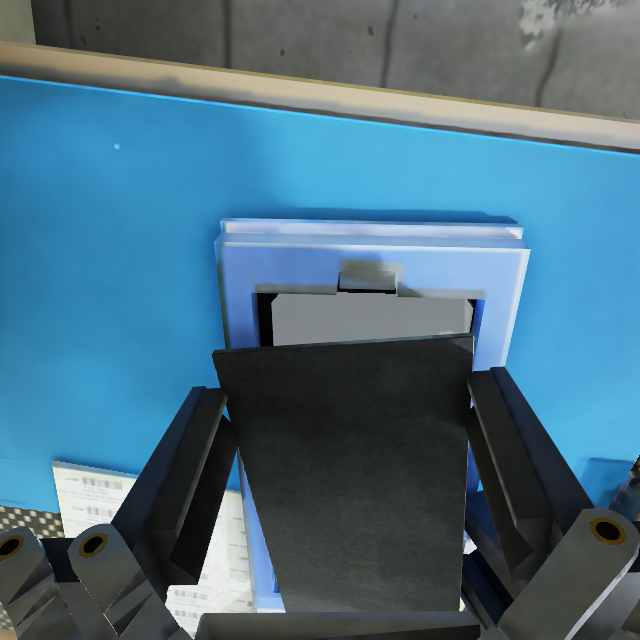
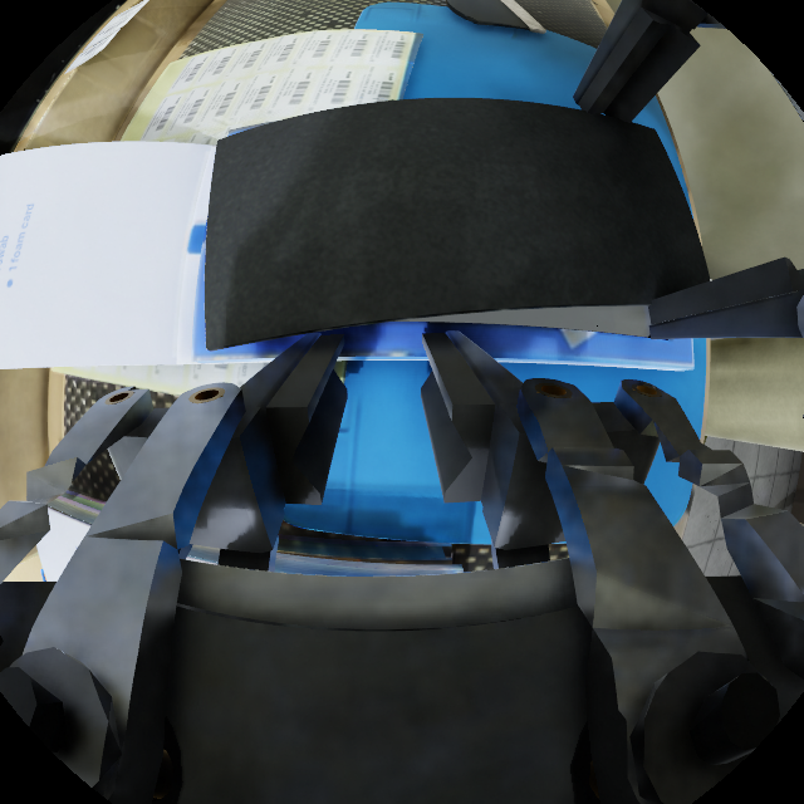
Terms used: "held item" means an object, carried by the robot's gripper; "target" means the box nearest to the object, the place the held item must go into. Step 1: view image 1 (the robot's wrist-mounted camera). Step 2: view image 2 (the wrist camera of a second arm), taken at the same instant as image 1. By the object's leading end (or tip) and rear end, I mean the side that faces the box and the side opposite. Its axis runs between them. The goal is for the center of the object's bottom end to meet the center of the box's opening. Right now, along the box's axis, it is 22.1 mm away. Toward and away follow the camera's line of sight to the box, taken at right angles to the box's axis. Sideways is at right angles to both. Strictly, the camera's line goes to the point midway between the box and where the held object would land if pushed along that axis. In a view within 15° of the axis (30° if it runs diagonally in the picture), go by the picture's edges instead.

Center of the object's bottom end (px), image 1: (360, 523)
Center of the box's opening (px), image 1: (357, 472)
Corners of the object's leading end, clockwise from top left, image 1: (212, 350), (473, 332), (457, 636), (293, 636)
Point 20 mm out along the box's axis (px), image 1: (357, 511)
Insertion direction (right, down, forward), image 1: [0.07, -0.48, 0.88]
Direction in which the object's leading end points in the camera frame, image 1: [0.06, -0.51, 0.86]
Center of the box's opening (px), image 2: (479, 216)
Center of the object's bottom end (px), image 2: (484, 186)
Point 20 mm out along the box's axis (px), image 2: (495, 187)
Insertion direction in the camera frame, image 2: [-0.03, -0.03, 1.00]
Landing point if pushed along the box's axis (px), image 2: (468, 218)
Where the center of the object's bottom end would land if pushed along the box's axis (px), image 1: (360, 479)
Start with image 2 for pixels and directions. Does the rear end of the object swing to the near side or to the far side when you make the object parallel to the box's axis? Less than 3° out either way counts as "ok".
ok
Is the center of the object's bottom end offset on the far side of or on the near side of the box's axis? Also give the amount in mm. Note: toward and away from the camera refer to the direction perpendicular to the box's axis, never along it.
3.0 mm to the near side
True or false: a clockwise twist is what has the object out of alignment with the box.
False
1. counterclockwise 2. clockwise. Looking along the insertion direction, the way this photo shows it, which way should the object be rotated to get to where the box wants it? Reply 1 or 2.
2
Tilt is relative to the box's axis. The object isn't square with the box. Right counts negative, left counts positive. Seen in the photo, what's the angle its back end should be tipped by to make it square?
-2°
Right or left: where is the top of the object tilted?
left
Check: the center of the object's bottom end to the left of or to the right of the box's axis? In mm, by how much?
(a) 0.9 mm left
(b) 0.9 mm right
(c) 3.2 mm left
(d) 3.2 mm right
c
